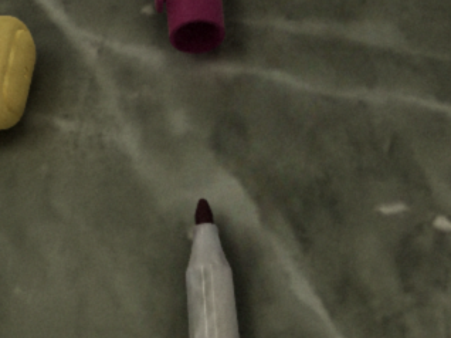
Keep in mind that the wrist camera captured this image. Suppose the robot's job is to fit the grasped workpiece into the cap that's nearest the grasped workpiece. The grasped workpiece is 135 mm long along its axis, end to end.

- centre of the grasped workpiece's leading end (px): [202, 199]
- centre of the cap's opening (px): [197, 37]
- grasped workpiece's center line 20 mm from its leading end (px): [211, 306]
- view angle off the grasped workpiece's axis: 64.6°
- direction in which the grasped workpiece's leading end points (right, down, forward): [-0.07, -0.91, 0.40]
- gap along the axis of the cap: 34 mm
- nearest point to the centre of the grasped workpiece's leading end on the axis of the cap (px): [212, 194]
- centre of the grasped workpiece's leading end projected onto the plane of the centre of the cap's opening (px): [188, 43]
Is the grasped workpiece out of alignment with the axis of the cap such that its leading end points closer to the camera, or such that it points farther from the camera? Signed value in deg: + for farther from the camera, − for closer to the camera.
-0.1
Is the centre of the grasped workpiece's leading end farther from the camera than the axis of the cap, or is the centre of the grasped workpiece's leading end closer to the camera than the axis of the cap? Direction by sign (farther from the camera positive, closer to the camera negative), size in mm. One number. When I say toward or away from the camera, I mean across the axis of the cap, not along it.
+2
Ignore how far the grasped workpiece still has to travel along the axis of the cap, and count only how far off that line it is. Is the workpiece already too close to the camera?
No
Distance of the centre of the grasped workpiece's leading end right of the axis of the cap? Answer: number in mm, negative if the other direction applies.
-2
